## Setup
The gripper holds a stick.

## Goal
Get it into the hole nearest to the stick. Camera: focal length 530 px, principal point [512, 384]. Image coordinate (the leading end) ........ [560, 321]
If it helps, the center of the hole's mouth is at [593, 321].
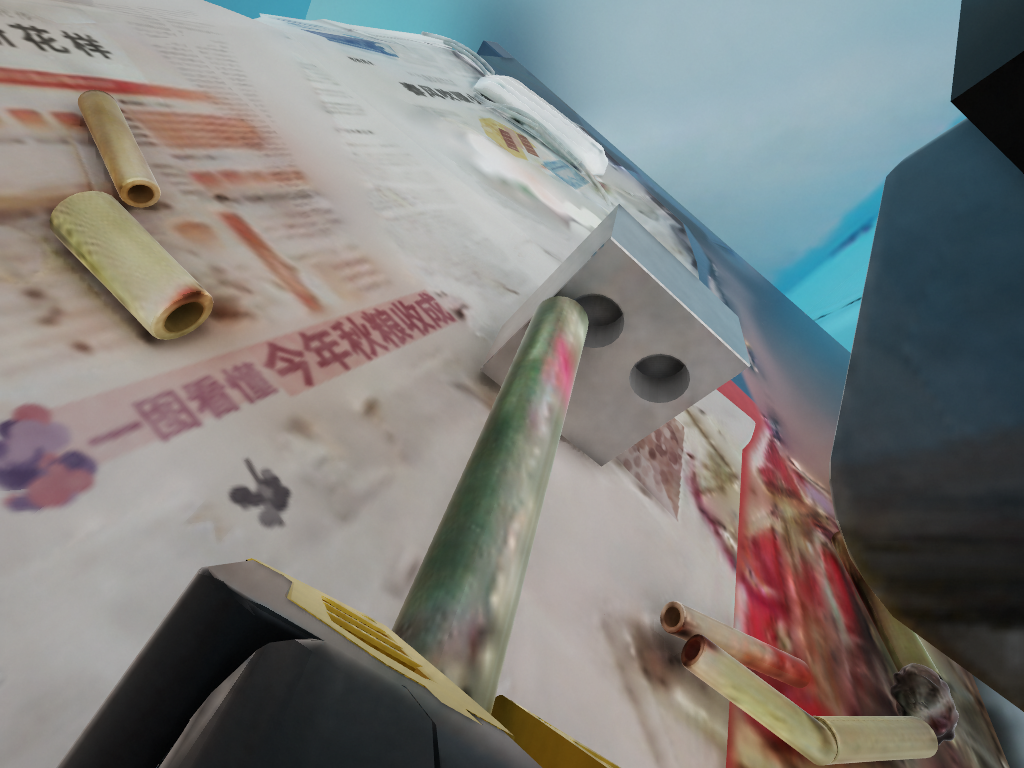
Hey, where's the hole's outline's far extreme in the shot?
[585, 346]
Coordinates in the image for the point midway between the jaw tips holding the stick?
[425, 683]
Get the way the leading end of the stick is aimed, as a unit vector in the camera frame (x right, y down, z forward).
[0.23, -0.54, 0.81]
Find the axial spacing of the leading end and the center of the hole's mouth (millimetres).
1.8 mm
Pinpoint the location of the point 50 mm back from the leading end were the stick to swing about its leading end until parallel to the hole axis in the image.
[536, 393]
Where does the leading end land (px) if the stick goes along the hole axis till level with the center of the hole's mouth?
[561, 319]
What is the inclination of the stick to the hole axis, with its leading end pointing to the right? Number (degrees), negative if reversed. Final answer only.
0
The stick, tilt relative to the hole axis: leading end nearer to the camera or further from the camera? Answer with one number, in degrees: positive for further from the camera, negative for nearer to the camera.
1
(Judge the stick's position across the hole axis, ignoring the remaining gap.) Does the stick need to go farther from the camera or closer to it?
Closer to the camera, by 2.6 mm.
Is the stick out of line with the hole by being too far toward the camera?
No
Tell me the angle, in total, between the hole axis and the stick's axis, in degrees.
1 degree
